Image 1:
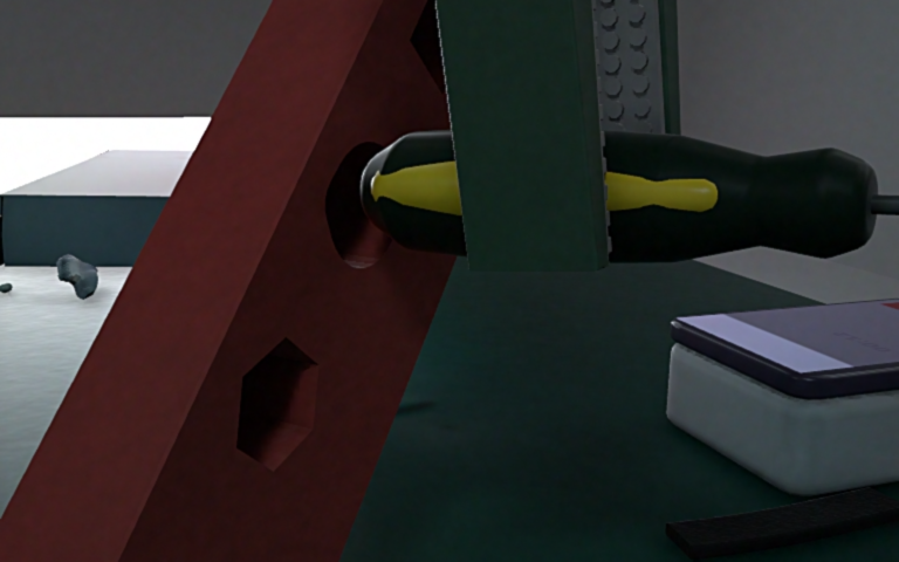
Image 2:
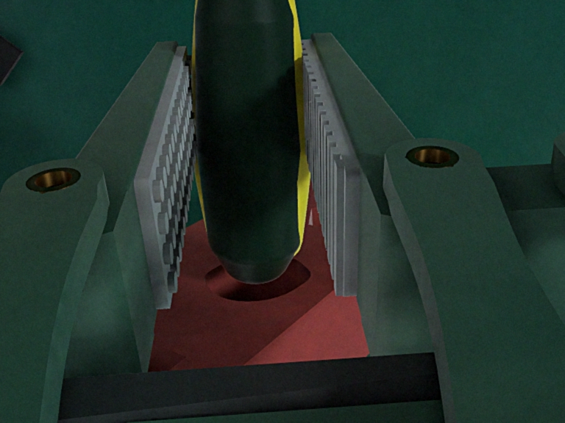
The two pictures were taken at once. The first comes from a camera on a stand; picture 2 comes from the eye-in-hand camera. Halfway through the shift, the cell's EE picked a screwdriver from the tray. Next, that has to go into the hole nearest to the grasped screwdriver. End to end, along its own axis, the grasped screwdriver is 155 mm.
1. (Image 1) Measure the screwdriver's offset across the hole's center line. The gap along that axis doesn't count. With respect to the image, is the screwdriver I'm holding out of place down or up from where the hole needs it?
up
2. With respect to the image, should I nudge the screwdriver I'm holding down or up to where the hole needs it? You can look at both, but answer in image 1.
down
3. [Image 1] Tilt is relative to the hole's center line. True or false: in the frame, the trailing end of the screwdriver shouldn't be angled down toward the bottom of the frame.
False
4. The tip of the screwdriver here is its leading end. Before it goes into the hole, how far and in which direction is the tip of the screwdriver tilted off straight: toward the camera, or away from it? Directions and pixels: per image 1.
4.4° away from the camera
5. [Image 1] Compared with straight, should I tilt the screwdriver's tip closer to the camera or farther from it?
Closer to the camera.
